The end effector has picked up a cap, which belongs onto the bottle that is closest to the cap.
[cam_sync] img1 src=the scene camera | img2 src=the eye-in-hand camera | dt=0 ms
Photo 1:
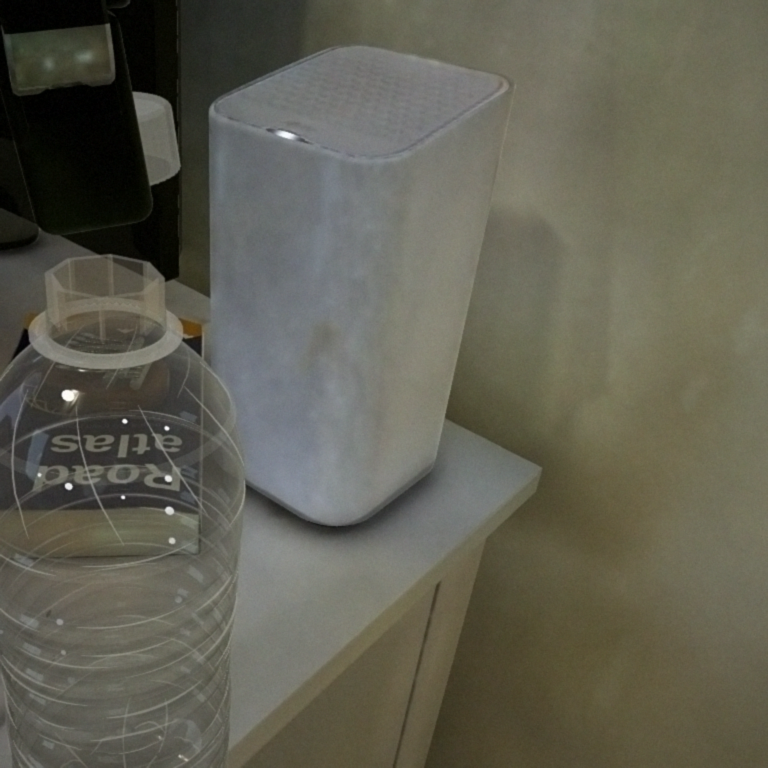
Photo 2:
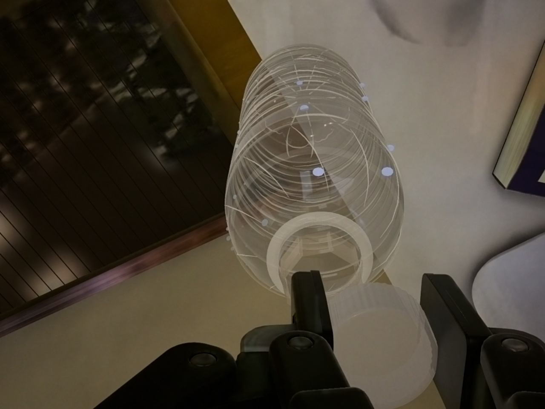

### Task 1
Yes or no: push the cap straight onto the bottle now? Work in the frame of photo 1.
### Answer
No. Tilt the cap's tail end 8° right, pivoting on its leading end. Move the cap 2 mm left and 12 mm towards the camera. Then push it straight on.
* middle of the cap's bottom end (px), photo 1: (110, 170)
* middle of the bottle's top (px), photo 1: (105, 275)
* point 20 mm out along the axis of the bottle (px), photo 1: (101, 182)
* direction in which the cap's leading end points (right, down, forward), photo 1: [-0.01, 0.84, 0.54]
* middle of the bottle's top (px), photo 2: (322, 283)
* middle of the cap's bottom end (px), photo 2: (371, 333)
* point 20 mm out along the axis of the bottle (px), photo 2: (326, 326)
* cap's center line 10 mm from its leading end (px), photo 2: (377, 354)
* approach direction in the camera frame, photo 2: [0.01, -0.43, 0.90]
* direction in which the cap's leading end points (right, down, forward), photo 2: [0.00, -0.31, 0.95]
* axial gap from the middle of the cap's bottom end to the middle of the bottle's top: 19 mm
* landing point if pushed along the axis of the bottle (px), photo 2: (362, 292)
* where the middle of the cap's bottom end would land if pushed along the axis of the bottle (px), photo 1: (113, 254)
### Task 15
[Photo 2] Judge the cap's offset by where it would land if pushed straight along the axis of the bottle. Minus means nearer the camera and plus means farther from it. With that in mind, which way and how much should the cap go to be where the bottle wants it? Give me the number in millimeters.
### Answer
-5 mm
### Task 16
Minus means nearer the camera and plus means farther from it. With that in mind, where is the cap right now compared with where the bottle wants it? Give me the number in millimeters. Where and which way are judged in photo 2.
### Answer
+5 mm
